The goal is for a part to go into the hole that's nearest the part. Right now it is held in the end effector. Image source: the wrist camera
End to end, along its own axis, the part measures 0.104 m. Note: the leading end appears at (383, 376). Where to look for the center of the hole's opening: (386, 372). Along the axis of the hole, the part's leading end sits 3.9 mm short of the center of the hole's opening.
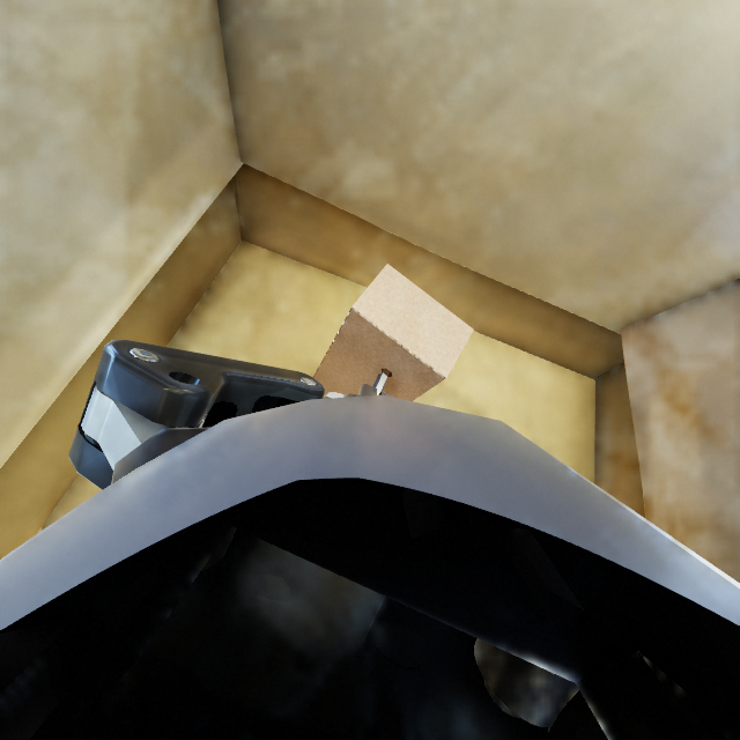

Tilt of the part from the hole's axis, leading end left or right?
Left
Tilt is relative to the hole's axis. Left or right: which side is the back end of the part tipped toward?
Right
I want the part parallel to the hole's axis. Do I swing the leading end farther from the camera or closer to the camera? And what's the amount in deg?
Unclear from this view: somewhere between 33° closer and 4° closer. A closer look or another angle would help.
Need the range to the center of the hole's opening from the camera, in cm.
19.3 cm
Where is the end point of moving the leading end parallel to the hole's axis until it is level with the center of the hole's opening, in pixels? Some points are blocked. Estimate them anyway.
(387, 371)
